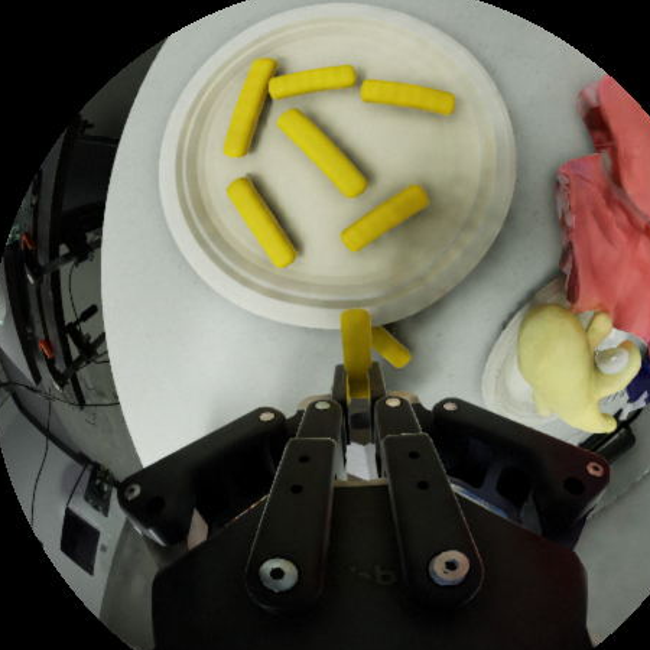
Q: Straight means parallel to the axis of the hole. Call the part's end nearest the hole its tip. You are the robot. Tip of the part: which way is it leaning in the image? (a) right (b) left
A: b
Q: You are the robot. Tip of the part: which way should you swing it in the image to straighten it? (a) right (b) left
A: a
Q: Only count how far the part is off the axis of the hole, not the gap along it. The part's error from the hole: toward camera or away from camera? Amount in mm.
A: Away from camera, 6.6 mm.
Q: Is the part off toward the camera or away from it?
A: away
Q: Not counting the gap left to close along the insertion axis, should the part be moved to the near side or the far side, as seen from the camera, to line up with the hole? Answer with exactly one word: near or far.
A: near
